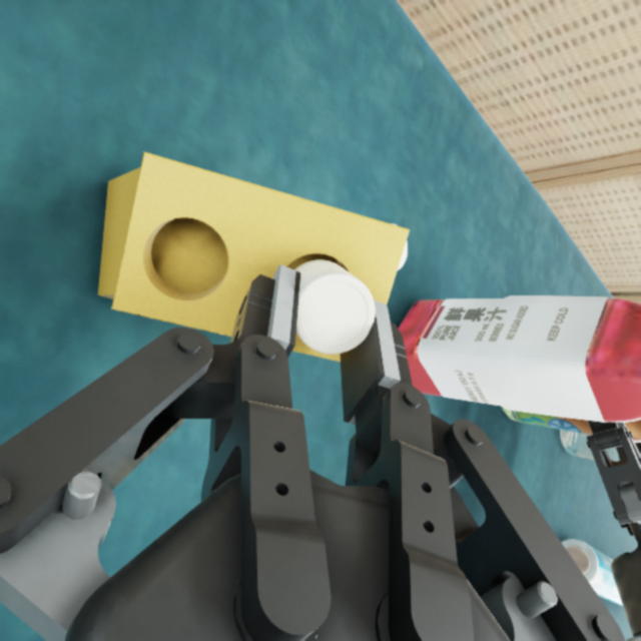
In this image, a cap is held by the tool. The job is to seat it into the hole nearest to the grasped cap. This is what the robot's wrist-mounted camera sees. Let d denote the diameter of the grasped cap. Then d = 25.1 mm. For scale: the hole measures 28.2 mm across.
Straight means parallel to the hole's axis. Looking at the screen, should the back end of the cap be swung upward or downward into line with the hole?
upward
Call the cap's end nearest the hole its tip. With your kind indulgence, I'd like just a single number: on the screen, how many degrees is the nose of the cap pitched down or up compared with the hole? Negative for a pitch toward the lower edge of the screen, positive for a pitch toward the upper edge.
+3°
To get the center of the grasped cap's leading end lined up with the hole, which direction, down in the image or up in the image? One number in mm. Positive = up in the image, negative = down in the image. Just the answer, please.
-0.1
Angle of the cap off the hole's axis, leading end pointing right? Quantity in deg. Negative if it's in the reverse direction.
-3
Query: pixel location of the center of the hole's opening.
[316, 293]
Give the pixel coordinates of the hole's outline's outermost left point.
[276, 294]
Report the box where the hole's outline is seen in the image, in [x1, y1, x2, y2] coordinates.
[276, 253, 354, 331]
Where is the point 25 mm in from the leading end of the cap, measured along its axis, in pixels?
[334, 314]
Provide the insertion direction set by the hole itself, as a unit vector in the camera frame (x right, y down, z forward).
[-0.14, -0.22, 0.96]
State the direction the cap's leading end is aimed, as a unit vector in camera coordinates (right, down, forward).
[-0.20, -0.27, 0.94]
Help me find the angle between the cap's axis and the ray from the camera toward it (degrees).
17°
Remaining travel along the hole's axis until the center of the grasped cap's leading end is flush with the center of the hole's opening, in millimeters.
Hard to tell from nearly end-on: about 0 to 19 mm. A look from the side would settle it.
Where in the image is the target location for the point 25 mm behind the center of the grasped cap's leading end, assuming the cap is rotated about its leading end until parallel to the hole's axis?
[330, 310]
